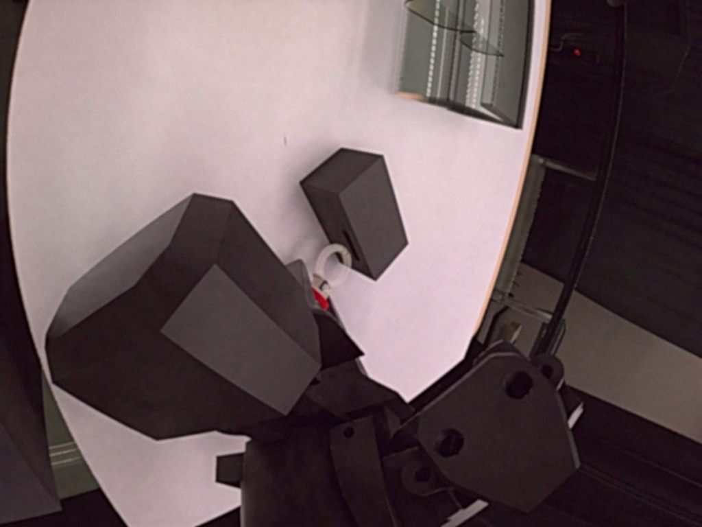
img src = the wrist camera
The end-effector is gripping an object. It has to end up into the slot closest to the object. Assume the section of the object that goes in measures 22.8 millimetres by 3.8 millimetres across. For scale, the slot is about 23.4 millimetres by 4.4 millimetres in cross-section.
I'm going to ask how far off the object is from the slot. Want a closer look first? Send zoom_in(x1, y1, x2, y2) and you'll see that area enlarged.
zoom_in(280, 210, 380, 310)
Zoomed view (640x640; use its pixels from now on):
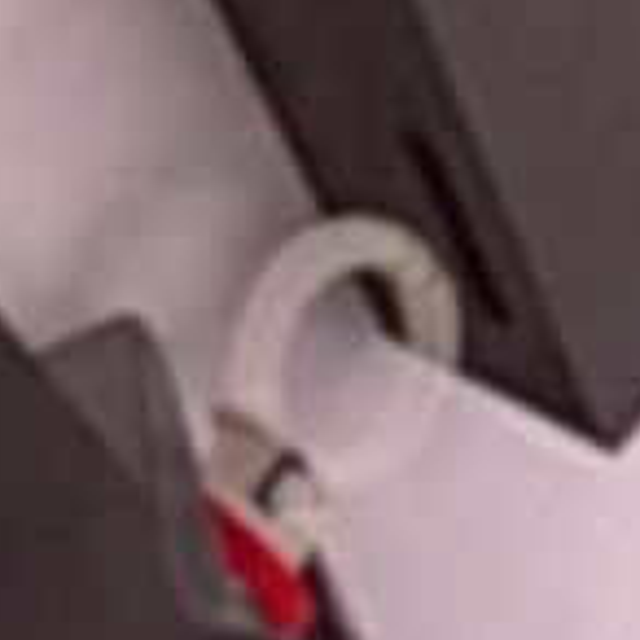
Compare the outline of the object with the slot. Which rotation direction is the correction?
Clockwise
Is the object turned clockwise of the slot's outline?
No.
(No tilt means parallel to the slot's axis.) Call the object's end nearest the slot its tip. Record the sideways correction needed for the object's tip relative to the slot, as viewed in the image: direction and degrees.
Right, 5°
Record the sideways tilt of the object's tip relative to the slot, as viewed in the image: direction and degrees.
Left, 5°
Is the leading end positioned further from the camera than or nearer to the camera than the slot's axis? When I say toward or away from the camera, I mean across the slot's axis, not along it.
Further
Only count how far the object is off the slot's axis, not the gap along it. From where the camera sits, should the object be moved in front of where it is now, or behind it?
in front
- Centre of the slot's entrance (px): (458, 230)
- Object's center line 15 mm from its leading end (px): (320, 392)
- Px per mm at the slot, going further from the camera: 4.7
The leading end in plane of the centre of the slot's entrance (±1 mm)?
Yes
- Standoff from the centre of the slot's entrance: 0.4 mm
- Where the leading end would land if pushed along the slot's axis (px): (429, 255)
